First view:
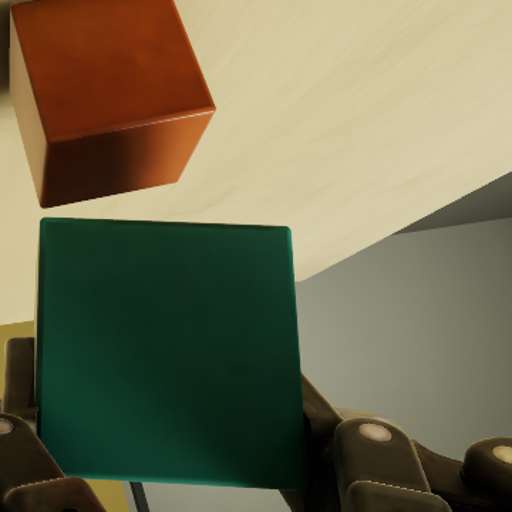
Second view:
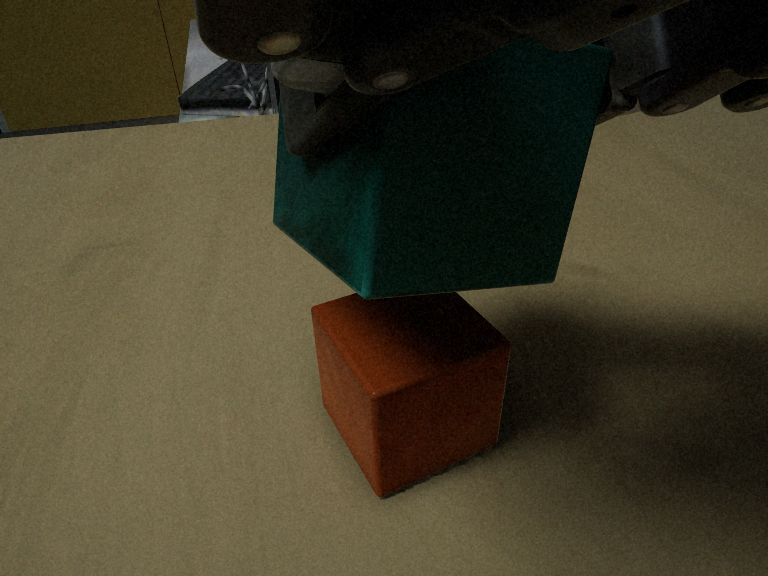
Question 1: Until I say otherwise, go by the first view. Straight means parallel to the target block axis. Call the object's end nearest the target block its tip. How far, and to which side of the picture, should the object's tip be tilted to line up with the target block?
16.4° to the left

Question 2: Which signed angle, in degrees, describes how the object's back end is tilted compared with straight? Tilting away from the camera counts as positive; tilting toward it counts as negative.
+3.9°

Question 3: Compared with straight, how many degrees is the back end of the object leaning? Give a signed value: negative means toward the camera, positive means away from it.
+3.9°
